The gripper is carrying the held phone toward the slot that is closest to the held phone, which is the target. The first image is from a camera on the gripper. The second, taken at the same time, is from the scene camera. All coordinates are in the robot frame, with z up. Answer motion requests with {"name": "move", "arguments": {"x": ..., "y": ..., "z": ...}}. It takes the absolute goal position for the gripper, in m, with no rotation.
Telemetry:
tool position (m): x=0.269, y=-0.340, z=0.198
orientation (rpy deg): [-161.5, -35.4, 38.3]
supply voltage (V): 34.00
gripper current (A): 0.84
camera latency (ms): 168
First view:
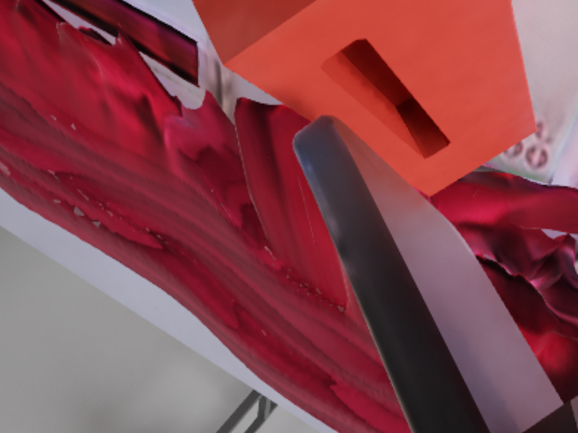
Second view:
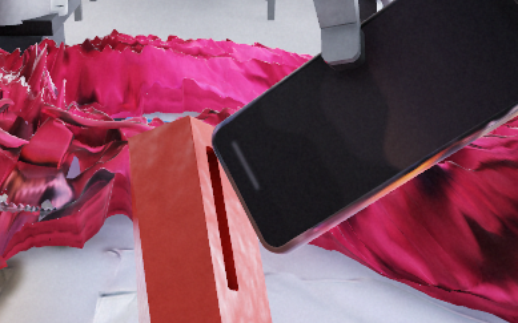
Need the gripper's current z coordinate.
0.198 m

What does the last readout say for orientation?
[-161.5, -35.4, 38.3]
